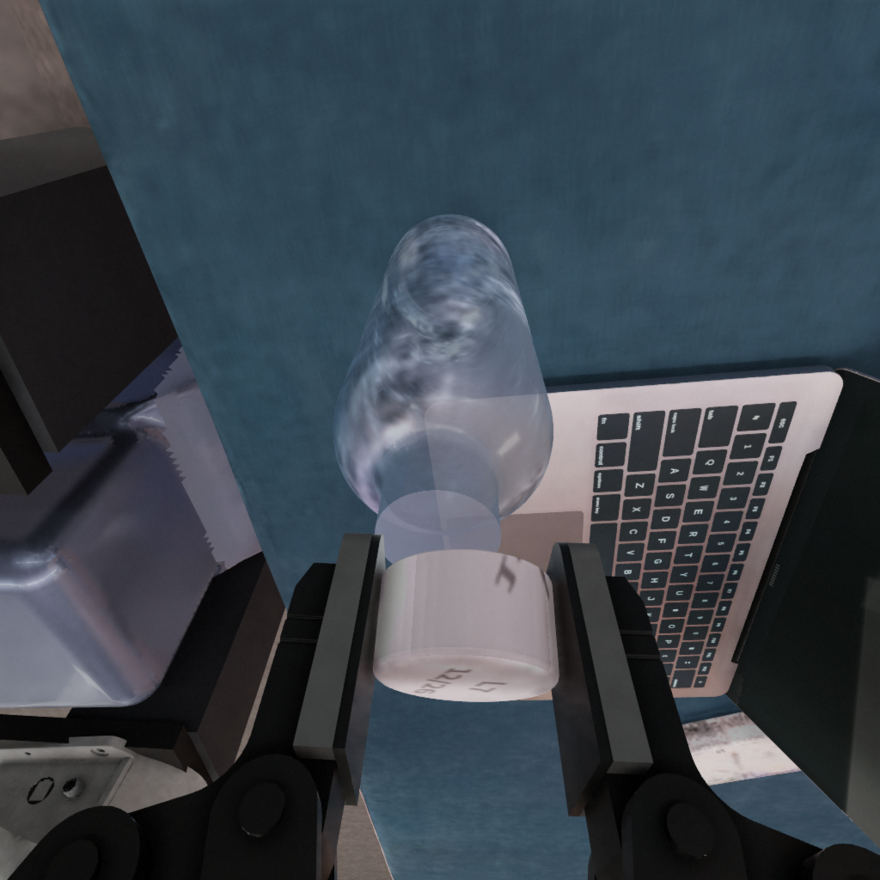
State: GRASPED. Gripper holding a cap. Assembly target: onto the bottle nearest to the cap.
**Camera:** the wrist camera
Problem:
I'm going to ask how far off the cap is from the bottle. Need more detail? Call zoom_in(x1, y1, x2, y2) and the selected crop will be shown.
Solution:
zoom_in(310, 380, 630, 700)
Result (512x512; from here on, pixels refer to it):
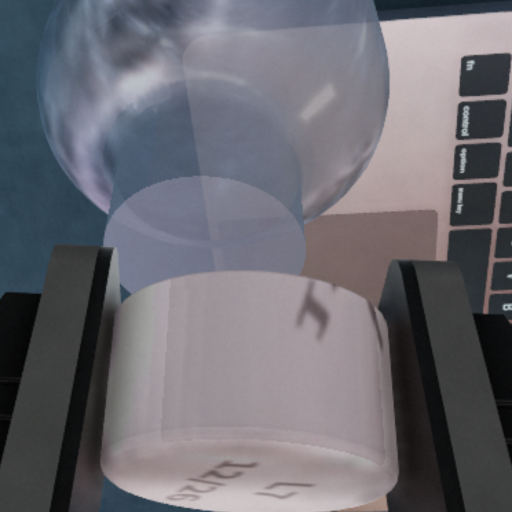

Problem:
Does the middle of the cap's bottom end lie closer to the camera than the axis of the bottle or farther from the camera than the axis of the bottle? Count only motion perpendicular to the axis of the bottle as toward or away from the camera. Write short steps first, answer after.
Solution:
Leading end at (249, 329), bottle at (204, 251)
Gap along the axis ≈ 10.9 mm
Pushed straight on, it lands at (249, 260)
Its miss has a component of 7.4 px farther from the camera
Scale that way ≈ 5.41 px/mm
Offset = 7.4 / 5.41 = 1.4 mm
=> Farther

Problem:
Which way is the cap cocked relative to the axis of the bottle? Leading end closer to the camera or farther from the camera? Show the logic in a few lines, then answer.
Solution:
If it were straight, the cap would be seen about 51° from end-on
It's seen about 68° from end-on
Its rear end leans 68 - 51 = 17° farther from the camera, so its leading end points closer to the camera
=> Closer
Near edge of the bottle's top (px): (204, 174)
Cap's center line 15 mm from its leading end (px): (246, 462)
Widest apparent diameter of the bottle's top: 201 px
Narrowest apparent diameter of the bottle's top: 140 px
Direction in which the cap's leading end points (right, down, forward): [0.05, -0.79, 0.61]
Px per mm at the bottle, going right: 7.8
